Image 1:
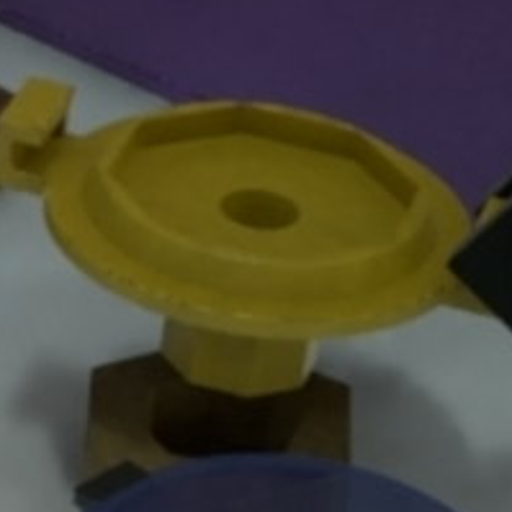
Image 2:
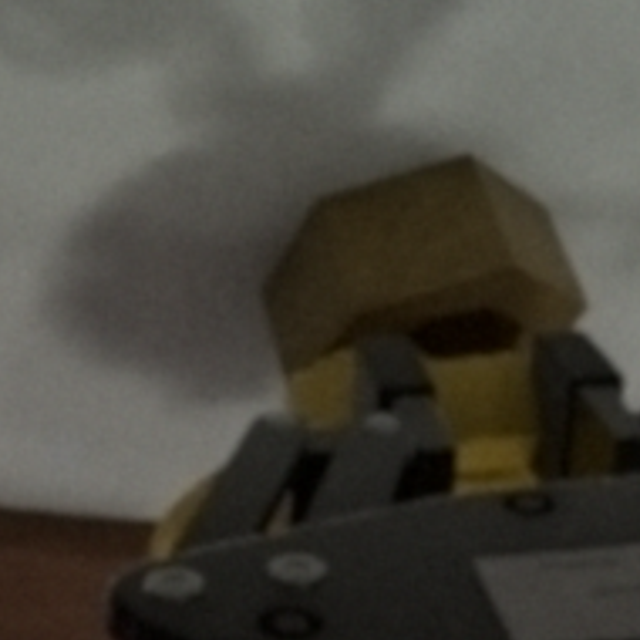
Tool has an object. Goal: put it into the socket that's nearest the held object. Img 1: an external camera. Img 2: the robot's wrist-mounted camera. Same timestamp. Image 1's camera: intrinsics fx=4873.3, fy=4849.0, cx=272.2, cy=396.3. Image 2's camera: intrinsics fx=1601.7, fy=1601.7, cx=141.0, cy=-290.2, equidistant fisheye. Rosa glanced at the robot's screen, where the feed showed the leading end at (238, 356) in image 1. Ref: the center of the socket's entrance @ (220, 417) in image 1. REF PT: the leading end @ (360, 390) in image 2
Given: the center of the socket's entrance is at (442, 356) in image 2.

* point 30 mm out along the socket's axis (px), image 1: (234, 263)
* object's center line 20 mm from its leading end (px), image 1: (253, 250)
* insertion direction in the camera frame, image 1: [-0.08, 0.82, 0.57]
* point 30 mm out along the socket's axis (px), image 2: (500, 521)
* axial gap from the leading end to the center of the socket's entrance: 2.9 mm
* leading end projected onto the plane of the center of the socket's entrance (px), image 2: (356, 374)
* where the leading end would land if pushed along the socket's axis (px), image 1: (236, 370)
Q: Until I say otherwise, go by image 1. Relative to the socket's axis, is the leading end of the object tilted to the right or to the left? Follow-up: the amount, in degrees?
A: 3° left
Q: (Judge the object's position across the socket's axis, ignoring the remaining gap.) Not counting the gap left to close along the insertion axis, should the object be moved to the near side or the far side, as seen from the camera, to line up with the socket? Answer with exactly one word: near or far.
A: near
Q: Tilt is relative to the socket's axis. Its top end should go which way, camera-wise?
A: Toward the camera.
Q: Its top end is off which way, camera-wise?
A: Away from the camera.
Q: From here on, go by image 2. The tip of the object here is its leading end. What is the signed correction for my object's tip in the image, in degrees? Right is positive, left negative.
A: -4°
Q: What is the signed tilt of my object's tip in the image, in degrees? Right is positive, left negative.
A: 4°
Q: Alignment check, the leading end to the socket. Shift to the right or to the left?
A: right
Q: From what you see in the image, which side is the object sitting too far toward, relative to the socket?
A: The left
